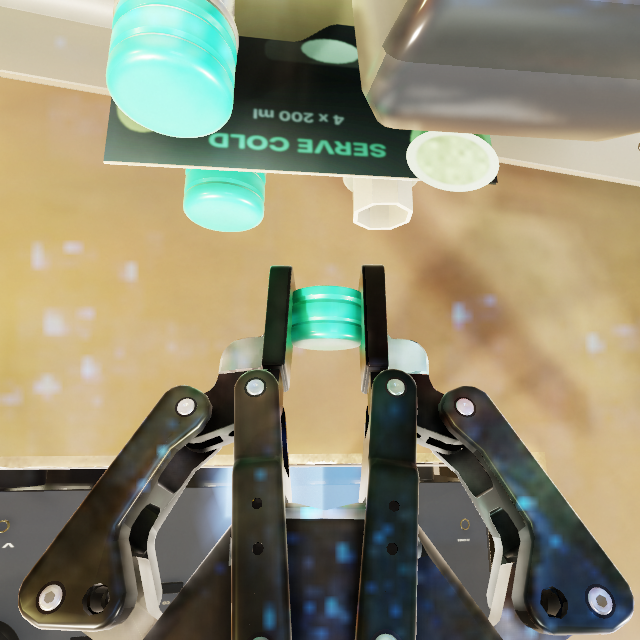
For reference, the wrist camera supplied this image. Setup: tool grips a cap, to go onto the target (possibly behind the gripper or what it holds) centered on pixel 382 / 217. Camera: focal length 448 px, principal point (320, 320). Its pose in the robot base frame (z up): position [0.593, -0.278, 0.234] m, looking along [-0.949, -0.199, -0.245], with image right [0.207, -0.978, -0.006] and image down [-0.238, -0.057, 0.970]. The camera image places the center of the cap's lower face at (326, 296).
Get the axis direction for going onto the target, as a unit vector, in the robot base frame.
[0.00, 0.00, -1.00]
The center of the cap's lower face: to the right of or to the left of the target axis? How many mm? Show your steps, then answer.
Leading end at (326, 296), target at (382, 217)
Gap along the axis ≈ 24.6 mm
Pushed straight on, it lands at (326, 230)
Its miss has a component of 55.7 px left
Scale that way ≈ 2.93 px/mm
Offset = 55.7 / 2.93 = 19.0 mm
Answer: 19.0 mm left
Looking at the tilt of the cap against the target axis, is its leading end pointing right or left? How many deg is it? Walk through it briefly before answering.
Leading end at (326, 296)
10 mm back along its center line: (326, 325)
If it were straight, that would be at (326, 325)
The difference has a component of 0.1 px left
At about 2.98 px/mm, that's 0.1 / 2.98 = 0.0 mm
Its back end leans asin(0.0 / 10) = 0° that way
Answer: 0°
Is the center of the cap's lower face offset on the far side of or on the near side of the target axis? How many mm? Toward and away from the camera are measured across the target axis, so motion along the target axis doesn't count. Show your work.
Leading end at (326, 296), target at (382, 217)
Gap along the axis ≈ 24.6 mm
Pushed straight on, it lands at (326, 230)
Its miss has a component of 11.3 px to the far side
Scale that way ≈ 1.32 px/mm
Offset = 11.3 / 1.32 = 8.6 mm
Answer: 8.6 mm to the far side
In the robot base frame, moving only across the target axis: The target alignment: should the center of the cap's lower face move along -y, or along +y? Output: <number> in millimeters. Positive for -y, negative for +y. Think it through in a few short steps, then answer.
Move right ≈ 19.0 mm, along [0.28, -0.96, 0.00]
Move to the far side ≈ -8.6 mm, along [-0.96, -0.28, 0.00]
y: 19.0 × -0.96 + -8.6 × -0.28 = -15.8 mm
Answer: 15.8
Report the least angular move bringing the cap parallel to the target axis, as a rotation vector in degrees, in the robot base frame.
[0, 1, 0]
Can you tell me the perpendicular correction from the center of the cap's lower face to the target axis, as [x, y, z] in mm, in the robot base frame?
[13.6, -15.8, 0.0]
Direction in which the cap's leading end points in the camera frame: [0.01, -0.97, 0.24]
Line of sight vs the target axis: 63°
